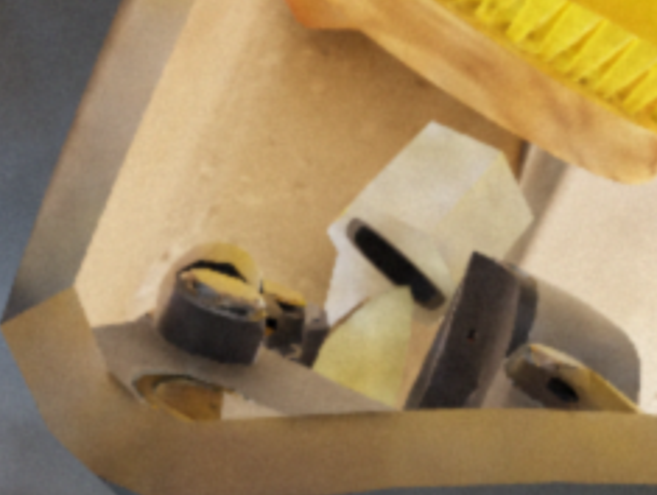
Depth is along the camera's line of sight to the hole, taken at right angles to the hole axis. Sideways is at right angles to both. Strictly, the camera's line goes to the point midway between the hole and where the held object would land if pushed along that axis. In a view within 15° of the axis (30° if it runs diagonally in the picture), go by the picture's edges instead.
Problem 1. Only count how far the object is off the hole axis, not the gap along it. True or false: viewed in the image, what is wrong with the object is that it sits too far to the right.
True

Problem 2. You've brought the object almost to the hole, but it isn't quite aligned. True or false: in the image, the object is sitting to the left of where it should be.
False

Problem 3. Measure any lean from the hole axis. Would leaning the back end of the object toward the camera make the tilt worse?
No

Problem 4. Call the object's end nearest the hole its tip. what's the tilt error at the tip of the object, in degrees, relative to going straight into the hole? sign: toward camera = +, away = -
+10°

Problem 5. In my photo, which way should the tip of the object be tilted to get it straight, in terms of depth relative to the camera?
Away from the camera

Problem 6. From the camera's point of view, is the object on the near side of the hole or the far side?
The far side.

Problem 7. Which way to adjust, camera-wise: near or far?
Near.

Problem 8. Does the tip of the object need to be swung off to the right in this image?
Yes.
